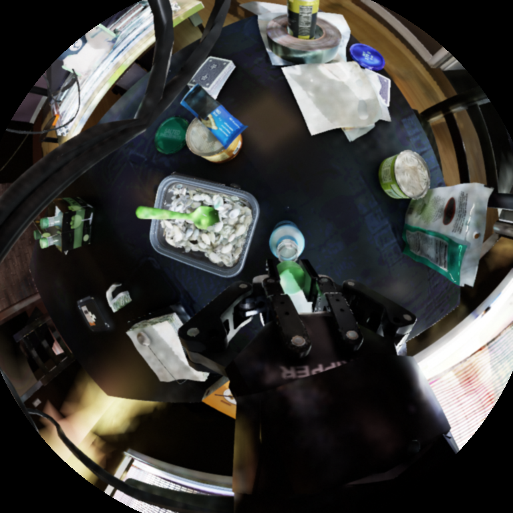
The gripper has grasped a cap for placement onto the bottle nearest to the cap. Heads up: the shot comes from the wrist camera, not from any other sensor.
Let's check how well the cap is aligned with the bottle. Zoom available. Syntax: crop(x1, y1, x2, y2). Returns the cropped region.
crop(270, 210, 370, 310)
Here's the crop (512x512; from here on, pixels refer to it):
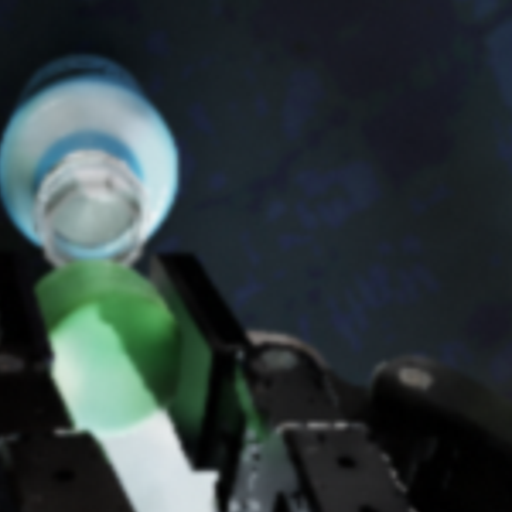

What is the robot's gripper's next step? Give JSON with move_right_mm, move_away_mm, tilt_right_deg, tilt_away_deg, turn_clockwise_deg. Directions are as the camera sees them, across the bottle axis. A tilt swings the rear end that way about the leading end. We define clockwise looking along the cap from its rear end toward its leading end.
{"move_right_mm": 1.6, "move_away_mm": -8.3, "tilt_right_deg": -9, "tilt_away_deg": -2, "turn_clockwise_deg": 0}

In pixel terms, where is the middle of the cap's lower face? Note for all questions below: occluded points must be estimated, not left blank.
(89, 327)

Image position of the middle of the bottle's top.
(93, 236)

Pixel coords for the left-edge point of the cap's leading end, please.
(18, 335)

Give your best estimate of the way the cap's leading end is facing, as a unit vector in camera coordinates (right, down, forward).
[-0.03, -0.27, 0.96]

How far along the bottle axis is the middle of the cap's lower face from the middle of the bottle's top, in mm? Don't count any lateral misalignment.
Hard to tell when looking along the axis: roughly 20 to 41 mm. A look from the side would settle it.

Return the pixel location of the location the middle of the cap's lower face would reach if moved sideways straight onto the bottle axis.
(96, 280)

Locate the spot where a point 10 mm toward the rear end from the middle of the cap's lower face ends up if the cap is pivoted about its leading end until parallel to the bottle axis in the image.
(90, 348)

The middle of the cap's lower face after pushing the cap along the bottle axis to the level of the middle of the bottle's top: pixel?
(87, 277)
